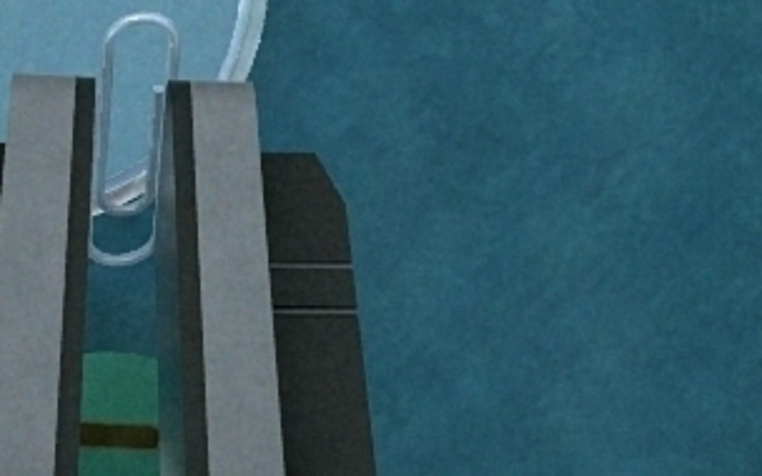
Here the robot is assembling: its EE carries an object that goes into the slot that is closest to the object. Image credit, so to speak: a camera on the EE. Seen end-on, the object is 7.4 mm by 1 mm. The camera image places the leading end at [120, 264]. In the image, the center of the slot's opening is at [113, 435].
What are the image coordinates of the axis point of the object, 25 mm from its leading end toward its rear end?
[135, 42]
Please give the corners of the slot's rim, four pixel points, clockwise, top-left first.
[67, 422], [159, 427], [159, 448], [65, 444]
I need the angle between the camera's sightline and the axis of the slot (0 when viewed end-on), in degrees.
42°
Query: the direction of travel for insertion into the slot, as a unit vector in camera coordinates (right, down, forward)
[-0.08, 0.82, 0.56]
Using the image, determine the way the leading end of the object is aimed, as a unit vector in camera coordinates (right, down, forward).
[-0.07, 0.80, 0.60]
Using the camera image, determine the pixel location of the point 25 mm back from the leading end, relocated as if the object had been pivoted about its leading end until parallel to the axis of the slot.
[139, 34]
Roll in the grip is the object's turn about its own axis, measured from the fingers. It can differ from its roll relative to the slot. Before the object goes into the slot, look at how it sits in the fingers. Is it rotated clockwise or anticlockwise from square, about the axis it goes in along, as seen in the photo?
It's rotated anticlockwise from square.
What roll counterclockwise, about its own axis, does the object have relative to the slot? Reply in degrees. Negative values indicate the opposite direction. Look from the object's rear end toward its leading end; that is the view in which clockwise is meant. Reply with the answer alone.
10
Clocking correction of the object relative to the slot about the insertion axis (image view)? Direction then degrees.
CW 10 deg
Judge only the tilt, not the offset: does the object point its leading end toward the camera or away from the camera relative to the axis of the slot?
away
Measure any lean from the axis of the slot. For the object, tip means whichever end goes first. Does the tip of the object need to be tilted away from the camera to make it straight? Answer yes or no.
no
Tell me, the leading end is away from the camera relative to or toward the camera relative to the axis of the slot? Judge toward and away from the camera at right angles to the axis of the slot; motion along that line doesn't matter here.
toward
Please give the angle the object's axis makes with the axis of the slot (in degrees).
2°
